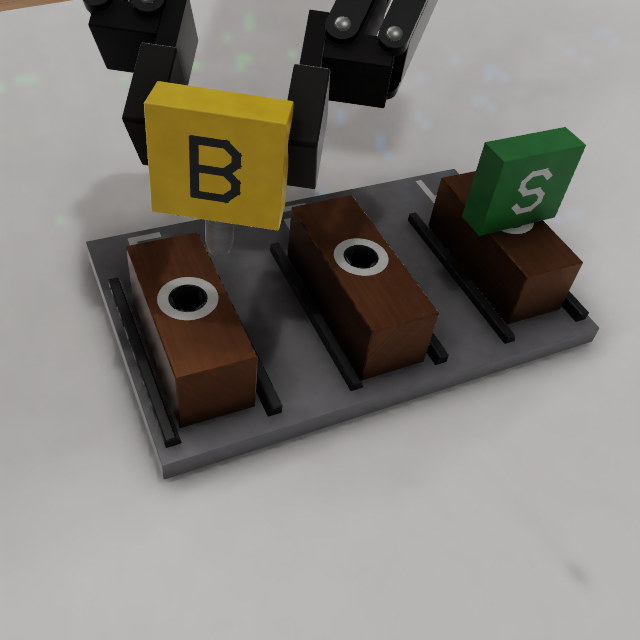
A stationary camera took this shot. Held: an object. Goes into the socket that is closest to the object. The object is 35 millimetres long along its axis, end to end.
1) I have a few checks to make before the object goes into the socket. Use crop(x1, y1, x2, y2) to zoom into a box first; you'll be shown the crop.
crop(70, 100, 310, 340)
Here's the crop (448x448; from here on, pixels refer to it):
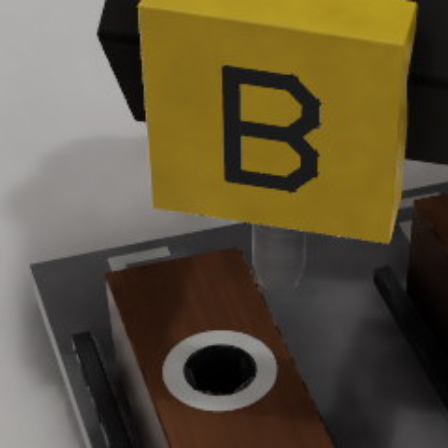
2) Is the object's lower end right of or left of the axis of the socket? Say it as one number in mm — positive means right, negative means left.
7.2
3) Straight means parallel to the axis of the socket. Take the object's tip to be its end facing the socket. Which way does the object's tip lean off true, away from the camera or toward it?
Toward
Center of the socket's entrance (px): (220, 369)
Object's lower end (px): (278, 281)
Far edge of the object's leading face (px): (277, 267)
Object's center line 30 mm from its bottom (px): (280, 48)
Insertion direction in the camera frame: [-0.10, 0.68, 0.73]
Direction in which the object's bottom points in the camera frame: [-0.10, 0.71, 0.69]
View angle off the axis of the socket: 44.4°
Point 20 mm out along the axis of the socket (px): (213, 245)
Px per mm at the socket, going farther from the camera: 5.8
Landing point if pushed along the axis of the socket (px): (279, 373)
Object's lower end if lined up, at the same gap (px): (215, 277)
